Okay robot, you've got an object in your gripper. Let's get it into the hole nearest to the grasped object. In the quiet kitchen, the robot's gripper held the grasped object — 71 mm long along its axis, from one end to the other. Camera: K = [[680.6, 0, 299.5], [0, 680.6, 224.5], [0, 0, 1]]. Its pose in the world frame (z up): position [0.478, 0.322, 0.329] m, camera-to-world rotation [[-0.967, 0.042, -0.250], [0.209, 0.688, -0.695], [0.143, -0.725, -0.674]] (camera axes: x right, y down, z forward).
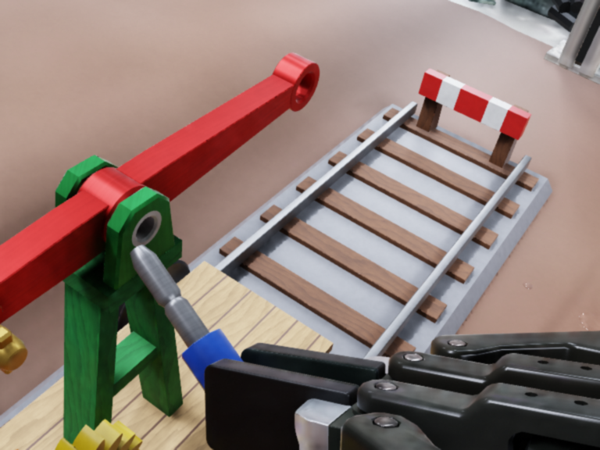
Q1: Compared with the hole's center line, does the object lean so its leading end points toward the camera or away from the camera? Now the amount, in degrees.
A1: toward, 10°
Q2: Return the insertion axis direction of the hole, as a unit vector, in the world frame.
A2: [0.69, -0.73, 0.01]
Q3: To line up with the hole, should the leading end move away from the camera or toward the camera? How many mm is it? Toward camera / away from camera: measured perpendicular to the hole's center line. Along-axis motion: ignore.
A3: away, 6 mm
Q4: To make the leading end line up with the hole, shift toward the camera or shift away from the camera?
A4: away
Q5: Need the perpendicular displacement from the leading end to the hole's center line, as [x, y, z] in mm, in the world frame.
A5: [-6.2, -5.8, -1.0]
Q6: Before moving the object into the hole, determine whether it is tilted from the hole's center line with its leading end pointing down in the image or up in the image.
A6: up
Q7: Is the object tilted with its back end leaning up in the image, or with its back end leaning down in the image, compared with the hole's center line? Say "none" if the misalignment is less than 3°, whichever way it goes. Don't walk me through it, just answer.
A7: down
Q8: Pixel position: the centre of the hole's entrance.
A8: (146, 228)
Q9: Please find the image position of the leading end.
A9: (137, 249)
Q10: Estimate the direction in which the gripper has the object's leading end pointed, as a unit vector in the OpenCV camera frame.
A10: [-0.59, -0.78, 0.21]
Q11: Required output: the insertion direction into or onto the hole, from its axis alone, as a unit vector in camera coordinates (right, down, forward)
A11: [-0.82, -0.48, 0.33]
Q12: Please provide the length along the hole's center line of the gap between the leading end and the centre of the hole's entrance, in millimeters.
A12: 5 mm
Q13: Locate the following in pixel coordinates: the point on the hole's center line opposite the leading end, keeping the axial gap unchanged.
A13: (158, 236)
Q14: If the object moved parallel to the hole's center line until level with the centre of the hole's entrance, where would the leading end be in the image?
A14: (124, 241)
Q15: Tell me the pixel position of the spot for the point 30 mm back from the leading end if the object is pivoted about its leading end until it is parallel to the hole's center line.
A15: (221, 305)
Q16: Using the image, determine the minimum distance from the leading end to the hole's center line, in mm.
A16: 9 mm
